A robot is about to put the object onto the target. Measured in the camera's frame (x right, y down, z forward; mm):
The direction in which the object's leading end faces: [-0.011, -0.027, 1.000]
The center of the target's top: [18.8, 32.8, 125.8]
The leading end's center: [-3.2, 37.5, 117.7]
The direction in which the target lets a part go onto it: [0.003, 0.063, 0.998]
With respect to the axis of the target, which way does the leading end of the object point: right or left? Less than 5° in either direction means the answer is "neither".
neither

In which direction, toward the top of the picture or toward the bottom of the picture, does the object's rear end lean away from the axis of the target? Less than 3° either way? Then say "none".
down

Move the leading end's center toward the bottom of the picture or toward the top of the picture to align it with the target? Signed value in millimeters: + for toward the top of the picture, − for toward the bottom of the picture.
+5.2

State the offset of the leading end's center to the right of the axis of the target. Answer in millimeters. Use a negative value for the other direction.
-21.9
